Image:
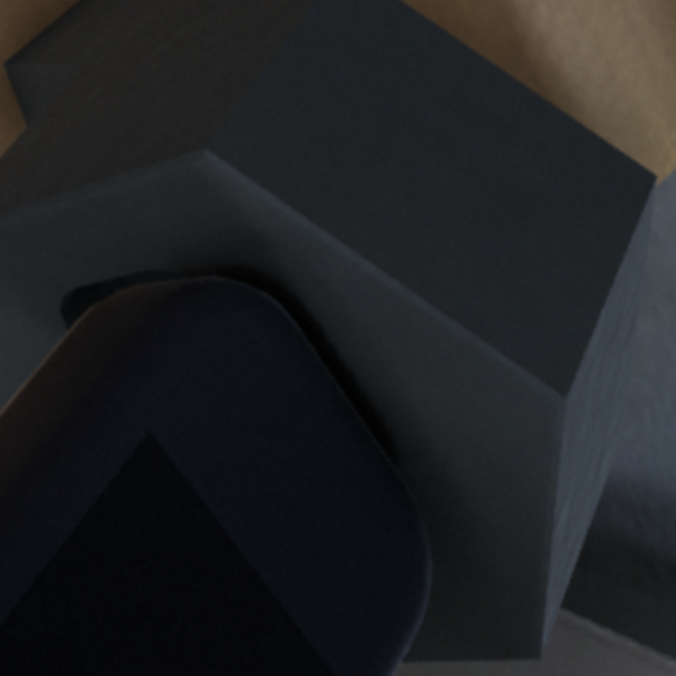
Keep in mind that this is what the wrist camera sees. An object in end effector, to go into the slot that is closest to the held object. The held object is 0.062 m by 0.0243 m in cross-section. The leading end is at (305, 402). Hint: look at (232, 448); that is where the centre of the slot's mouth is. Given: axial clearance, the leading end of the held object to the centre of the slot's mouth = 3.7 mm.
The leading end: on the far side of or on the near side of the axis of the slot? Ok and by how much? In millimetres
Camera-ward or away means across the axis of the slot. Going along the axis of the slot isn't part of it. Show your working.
Leading end at (305, 402), slot at (232, 448)
Gap along the axis ≈ 3.7 mm
Pushed straight in, it lands at (316, 383)
Its miss has a component of 98.5 px to the near side
Scale that way ≈ 4.32 px/mm
Offset = 98.5 / 4.32 = 22.8 mm
=> Near side, 22.8 mm
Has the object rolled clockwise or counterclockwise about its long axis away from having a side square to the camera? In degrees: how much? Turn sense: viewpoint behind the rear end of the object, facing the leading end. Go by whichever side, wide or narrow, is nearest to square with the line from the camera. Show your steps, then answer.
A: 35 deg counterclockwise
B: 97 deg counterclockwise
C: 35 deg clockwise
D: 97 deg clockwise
Across its leading end, its midline runs from (222, 283) to (383, 512)
Square to the camera, that would run from (176, 311) to (438, 495)
So it's rolled about 35° clockwise
=> C
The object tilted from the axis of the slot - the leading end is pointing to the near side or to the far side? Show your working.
Leading end at (305, 402)
30 mm back along its center line: (190, 567)
If it were straight, that would be at (213, 563)
The difference has a component of 17.8 px to the far side
At about 4.34 px/mm, that's 17.8 / 4.34 = 4.1 mm
Its rear end leans asin(4.1 / 30) = 8° that way, so its leading end points to the near side
=> Near side
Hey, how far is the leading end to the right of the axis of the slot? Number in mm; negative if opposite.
5.7
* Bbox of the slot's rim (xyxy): [43, 259, 417, 606]
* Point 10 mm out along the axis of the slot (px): (203, 496)
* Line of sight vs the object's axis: 58 deg
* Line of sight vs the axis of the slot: 53 deg
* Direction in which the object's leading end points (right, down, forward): [0.54, -0.65, 0.53]
